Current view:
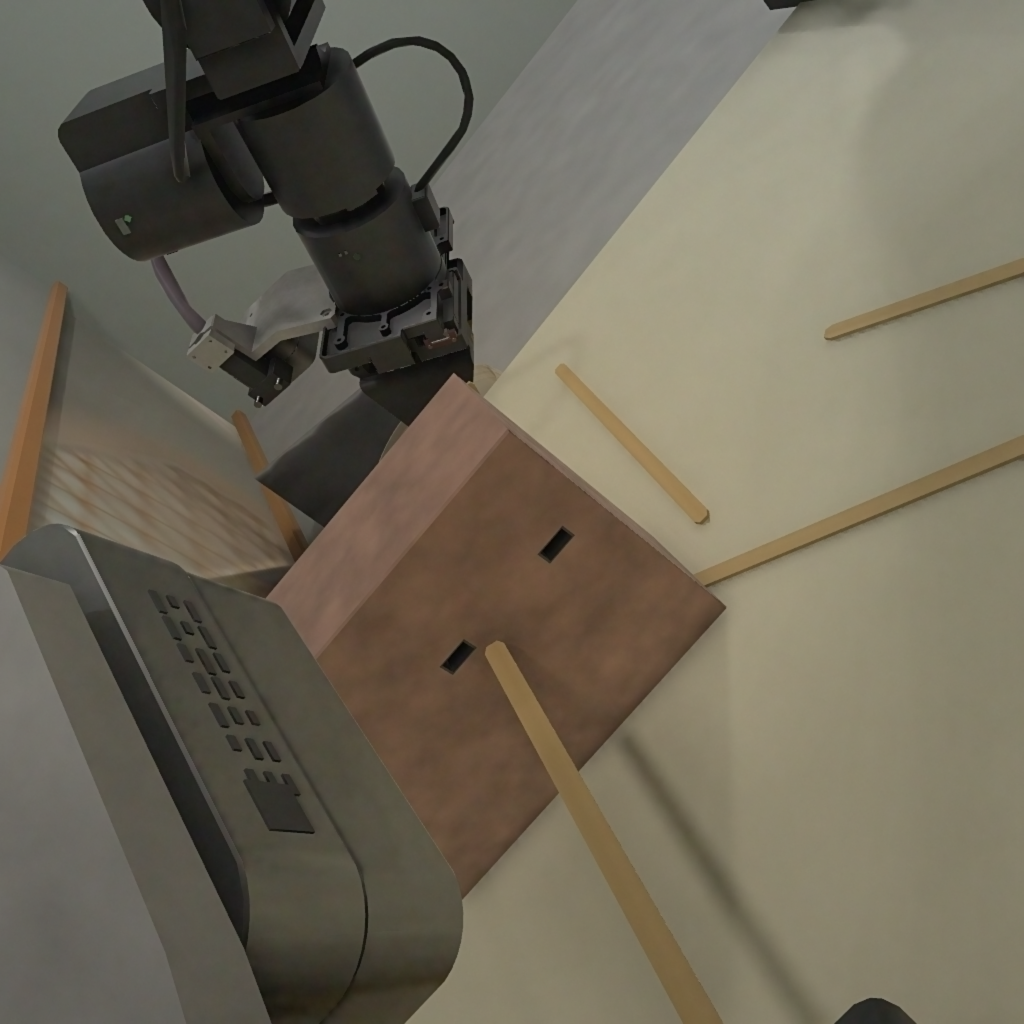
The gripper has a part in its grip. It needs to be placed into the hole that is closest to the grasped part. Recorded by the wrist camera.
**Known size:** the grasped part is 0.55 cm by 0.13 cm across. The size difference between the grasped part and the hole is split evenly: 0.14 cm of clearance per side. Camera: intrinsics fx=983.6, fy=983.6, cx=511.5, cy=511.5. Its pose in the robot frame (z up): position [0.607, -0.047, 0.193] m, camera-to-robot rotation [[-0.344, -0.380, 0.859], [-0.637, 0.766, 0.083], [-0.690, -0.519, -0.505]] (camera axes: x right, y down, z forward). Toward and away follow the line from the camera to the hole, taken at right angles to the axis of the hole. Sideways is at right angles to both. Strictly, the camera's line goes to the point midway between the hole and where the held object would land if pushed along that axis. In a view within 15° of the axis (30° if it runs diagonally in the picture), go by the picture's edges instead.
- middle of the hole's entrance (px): [458, 657]
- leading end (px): [492, 645]
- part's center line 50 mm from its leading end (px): [566, 778]
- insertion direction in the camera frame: [-0.32, -0.40, 0.86]
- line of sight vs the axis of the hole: 37°
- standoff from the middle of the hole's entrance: 5.1 mm
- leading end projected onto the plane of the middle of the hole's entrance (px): [486, 635]
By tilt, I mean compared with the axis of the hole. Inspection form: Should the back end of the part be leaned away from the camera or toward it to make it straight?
The back end should be leaned 2° toward the camera.
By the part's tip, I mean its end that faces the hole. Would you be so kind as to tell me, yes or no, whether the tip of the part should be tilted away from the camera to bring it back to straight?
Yes
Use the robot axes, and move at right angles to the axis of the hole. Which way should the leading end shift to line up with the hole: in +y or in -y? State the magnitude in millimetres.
+y, 8.9 mm
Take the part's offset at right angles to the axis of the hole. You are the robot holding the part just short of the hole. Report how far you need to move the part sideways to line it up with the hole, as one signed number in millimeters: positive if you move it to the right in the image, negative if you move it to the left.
-9.0 mm
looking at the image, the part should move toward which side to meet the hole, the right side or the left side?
the left side
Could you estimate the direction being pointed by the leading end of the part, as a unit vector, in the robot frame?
[1.00, -0.06, 0.02]
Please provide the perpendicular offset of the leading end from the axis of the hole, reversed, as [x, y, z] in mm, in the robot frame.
[0.3, 8.9, 2.1]
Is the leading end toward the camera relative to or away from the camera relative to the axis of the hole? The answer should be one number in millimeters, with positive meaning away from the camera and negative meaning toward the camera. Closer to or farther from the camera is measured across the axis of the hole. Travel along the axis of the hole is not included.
-1.7
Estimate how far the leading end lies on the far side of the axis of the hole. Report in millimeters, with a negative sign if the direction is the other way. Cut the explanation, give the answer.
-1.7
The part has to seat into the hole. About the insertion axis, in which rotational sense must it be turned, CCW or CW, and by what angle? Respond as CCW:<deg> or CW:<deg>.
CCW:20
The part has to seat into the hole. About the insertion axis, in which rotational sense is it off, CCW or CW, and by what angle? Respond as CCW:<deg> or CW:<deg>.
CW:20
